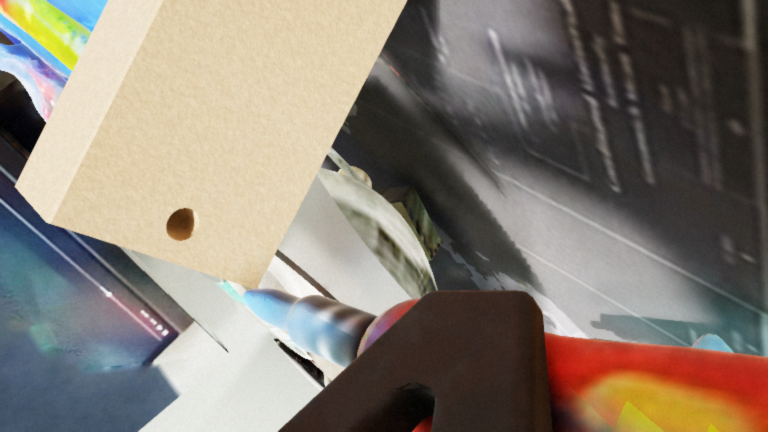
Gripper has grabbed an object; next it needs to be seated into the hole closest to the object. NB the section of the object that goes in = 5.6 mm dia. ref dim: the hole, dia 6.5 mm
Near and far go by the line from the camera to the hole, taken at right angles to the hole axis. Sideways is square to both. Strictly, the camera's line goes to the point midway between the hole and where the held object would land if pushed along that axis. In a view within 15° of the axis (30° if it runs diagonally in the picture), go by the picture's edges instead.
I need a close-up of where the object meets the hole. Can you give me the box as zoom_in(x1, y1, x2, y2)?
zoom_in(110, 152, 390, 432)
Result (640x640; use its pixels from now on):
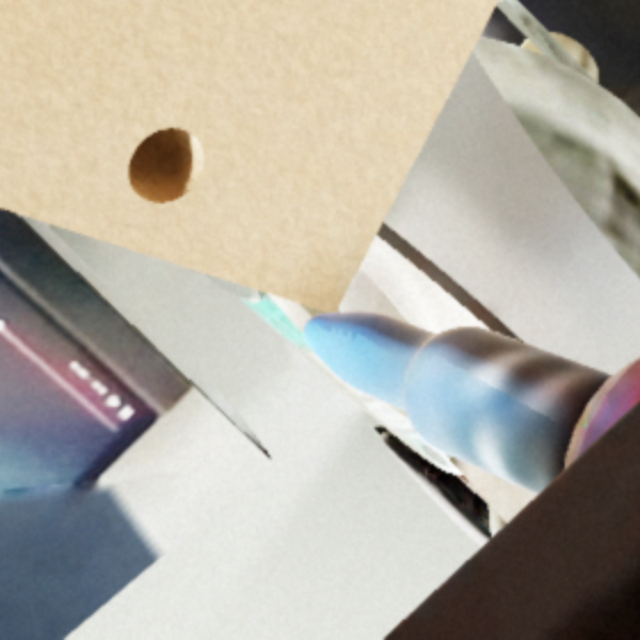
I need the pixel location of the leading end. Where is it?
[312, 328]
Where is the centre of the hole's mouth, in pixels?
[166, 165]
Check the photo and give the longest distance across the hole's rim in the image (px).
82
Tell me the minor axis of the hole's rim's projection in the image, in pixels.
68
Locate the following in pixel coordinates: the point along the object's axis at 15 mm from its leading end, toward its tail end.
[447, 382]
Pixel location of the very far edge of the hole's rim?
[192, 188]
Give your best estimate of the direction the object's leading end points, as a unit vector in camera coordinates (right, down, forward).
[-0.70, -0.17, 0.70]
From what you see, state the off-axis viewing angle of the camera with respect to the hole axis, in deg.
34
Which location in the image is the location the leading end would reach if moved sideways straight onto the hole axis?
[321, 296]
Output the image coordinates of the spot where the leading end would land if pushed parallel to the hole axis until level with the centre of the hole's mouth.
[159, 194]
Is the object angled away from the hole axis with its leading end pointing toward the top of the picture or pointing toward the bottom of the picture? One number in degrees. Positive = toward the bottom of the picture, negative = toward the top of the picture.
12
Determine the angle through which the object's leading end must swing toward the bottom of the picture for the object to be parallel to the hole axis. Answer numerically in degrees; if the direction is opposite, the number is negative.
-12
